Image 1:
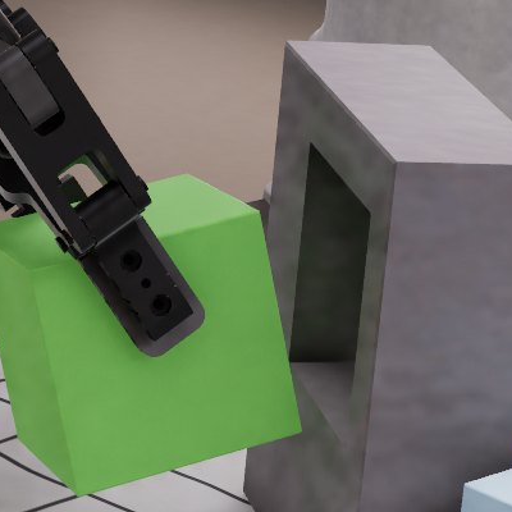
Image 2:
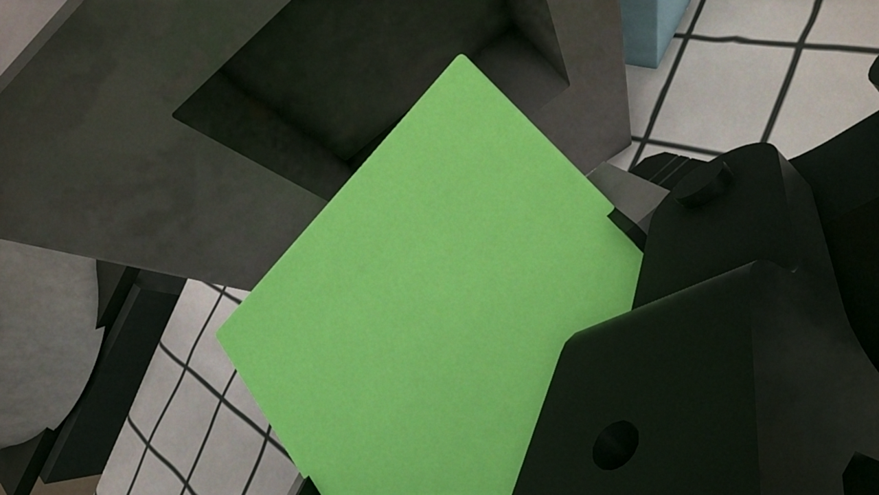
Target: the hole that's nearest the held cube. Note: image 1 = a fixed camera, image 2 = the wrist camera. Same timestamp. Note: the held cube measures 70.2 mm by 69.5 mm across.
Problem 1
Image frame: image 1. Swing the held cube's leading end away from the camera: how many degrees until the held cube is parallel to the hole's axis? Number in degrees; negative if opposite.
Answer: -2
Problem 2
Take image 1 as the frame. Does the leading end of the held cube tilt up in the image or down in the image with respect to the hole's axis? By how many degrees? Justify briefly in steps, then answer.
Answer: Leading end at (244, 299)
50 mm back along its center line: (88, 341)
If it were straight, that would be at (81, 297)
The difference has a component of 44.1 px down in the image
At about 3.34 px/mm, that's 44.1 / 3.34 = 13.2 mm
Its tail end leans asin(13.2 / 50) = 15° that way, so its leading end points up in the image
Answer: 15 degrees up
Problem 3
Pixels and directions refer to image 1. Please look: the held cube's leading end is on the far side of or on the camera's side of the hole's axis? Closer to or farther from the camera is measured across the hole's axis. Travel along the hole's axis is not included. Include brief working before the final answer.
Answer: Image 1: leading end at (244, 299), hole at (327, 291)
Image 2: leading end at (408, 219), hole at (414, 97)
Let g be the gap along the axis, d the offset away from image 1's camera, and s the offset downward in image 1
s ≈ 2.7 mm
In image 1 it looks 25.5 mm out along the axis: 0.97 g + 0.26 d = 25.5
In image 2 it looks -17.6 mm across the axis (right is positive): -0.91 d + 0.41 s = -17.6
Solving: g = 20.8 mm, d = 20.6 mm
Answer: far side
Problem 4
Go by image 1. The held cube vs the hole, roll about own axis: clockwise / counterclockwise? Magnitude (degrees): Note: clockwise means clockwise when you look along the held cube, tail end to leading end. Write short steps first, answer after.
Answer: Across its leading end, its midline runs from (222, 190) to (265, 406)
Matched to the hole, that would run from (227, 193) to (260, 402)
So it's rolled about 7° counterclockwise
Answer: 7 degrees counterclockwise
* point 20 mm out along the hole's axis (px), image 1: (263, 290)
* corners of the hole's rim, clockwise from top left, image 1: (310, 141), (371, 213), (346, 449), (288, 362)
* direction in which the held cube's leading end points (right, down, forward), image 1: [0.91, -0.25, 0.33]
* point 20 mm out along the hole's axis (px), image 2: (452, 155)
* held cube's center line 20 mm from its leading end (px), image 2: (459, 281)
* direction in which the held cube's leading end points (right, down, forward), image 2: [-0.62, -0.75, 0.24]
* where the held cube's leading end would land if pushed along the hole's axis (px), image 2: (376, 160)
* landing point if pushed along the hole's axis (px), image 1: (310, 300)
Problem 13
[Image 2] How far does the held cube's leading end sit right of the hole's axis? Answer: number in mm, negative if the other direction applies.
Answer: -16.4
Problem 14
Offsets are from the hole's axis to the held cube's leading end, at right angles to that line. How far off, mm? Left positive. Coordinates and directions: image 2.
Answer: 16.4 mm
